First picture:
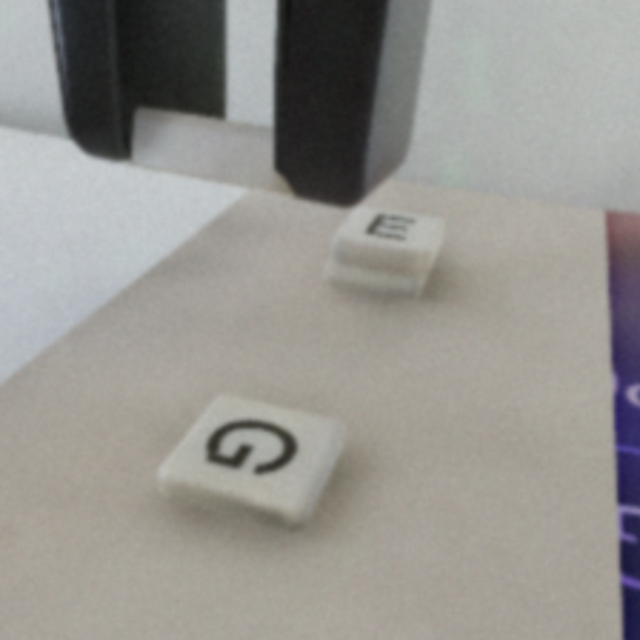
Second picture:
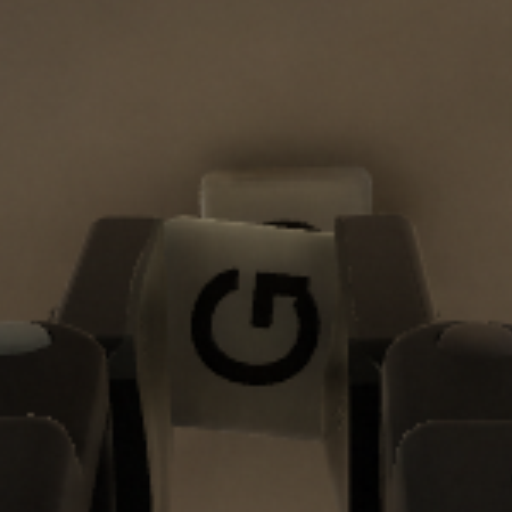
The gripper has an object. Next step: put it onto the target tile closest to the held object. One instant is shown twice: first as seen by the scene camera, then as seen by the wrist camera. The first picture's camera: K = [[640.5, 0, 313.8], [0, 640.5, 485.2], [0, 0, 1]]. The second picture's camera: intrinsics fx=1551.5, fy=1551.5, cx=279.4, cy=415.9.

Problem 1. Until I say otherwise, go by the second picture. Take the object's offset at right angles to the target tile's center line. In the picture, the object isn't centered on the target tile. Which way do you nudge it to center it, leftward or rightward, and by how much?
Rightward, 2.8 mm

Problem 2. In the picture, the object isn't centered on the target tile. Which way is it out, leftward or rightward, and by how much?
Leftward, 2.8 mm

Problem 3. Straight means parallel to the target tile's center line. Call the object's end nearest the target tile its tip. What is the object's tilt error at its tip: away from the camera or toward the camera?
The tip is off by 19° away from the camera.

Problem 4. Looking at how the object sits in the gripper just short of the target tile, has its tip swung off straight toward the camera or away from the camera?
Its tip has swung 19° away from the camera.

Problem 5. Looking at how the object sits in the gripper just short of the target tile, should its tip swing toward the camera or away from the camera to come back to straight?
Its tip should swing 19° toward the camera.

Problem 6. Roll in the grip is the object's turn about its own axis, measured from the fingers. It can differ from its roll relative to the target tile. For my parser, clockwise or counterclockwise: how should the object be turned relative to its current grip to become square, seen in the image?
counterclockwise

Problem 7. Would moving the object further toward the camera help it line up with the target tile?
No

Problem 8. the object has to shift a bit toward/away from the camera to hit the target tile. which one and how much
away, 4.6 mm

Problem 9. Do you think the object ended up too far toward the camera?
Yes

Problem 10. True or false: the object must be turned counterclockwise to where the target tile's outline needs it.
True

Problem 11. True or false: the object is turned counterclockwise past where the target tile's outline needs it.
False

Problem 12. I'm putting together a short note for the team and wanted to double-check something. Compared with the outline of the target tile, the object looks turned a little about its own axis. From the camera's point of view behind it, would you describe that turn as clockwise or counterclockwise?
Clockwise
